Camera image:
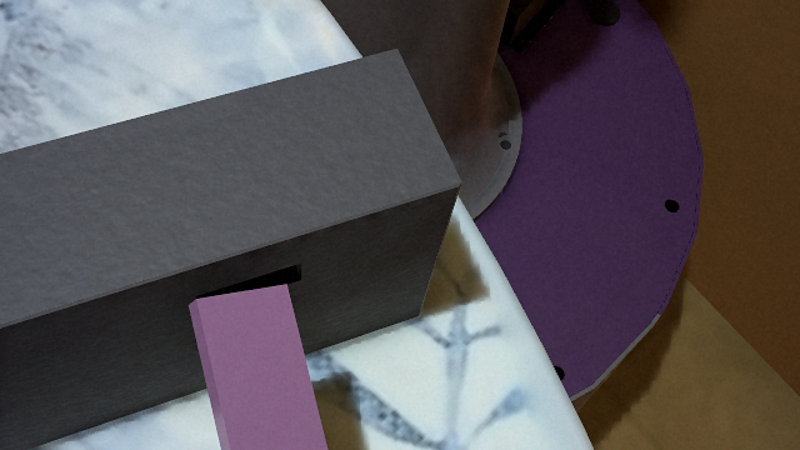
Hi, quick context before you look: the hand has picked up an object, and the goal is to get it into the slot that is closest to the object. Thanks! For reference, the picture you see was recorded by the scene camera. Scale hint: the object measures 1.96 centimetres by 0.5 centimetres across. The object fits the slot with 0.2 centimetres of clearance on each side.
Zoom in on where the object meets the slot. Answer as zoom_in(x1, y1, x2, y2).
zoom_in(0, 50, 400, 450)
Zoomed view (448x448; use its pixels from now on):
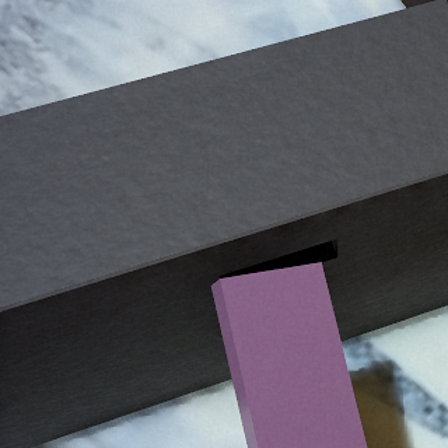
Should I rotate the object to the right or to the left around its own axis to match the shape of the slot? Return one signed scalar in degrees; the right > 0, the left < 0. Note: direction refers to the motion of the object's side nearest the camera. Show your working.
Across its leading end, its midline runs from (215, 282) to (316, 265)
Matched to the slot, that would run from (212, 286) to (320, 261)
So it's rolled about 19° to the right
Answer: -19
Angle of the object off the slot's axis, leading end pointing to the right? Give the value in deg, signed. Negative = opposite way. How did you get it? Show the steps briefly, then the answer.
Leading end at (267, 273)
20 mm back along its center line: (292, 382)
If it were straight, that would be at (303, 374)
The difference has a component of 12.8 px to the left
At about 5.82 px/mm, that's 12.8 / 5.82 = 2.2 mm
Its tail end leans asin(2.2 / 20) = 6° that way, so its leading end points to the right
Answer: 6
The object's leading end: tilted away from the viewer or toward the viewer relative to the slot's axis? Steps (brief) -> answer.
If it were straight, the object would be seen about 67° from end-on
It's seen about 80° from end-on
Its tail end leans 80 - 67 = 13° away from the viewer, so its leading end points toward the viewer
Answer: toward
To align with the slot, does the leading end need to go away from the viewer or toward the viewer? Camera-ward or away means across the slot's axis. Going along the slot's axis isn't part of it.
away
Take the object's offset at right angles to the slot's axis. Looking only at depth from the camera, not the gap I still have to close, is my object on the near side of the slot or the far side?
It's on the near side.
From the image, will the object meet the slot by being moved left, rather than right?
No
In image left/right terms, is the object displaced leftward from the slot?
Yes
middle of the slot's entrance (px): (280, 266)
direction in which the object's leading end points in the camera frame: [-0.26, -0.94, 0.20]
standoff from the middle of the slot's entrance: 6.6 mm
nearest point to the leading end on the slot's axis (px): (291, 296)
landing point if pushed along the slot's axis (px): (255, 242)
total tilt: 14°
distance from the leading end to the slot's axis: 14.8 mm
